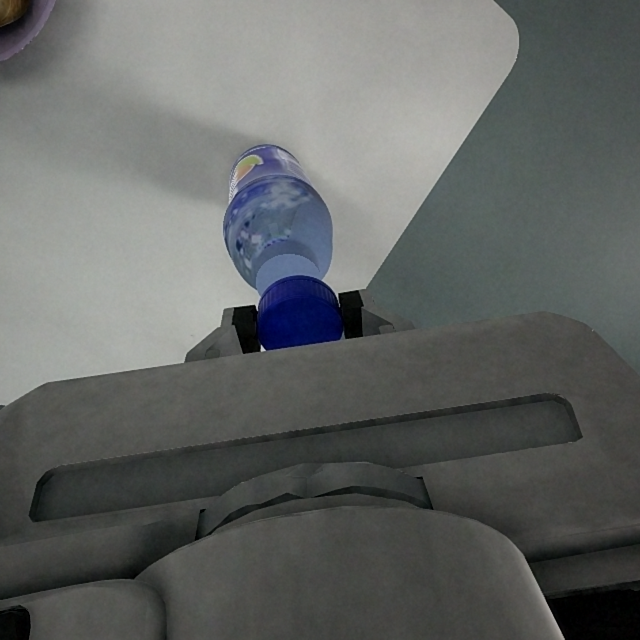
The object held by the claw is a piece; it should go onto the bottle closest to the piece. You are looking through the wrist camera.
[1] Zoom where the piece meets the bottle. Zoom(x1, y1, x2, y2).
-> zoom(210, 230, 350, 370)
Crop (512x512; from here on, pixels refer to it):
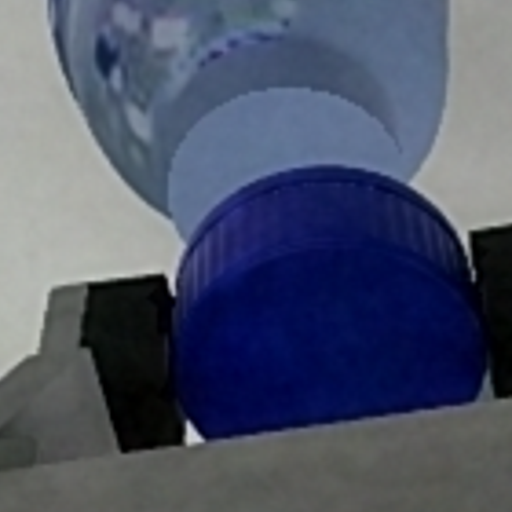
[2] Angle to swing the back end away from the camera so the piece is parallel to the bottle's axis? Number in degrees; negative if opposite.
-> 0
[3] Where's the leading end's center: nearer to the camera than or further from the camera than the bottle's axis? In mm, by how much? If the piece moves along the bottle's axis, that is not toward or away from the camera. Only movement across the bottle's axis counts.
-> further, 7 mm
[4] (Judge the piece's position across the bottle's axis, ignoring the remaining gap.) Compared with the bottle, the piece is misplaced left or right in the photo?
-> Right
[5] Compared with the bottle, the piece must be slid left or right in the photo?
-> Left
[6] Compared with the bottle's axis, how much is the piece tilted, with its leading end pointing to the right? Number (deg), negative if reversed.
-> 3
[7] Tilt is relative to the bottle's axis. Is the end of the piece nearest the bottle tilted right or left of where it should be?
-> right
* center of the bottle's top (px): (290, 195)
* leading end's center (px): (324, 295)
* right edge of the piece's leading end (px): (471, 270)
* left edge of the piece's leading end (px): (177, 320)
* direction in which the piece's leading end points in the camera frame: [-0.11, -0.57, 0.81]
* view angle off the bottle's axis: 29°
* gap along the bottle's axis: 17 mm
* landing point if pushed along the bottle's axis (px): (311, 231)
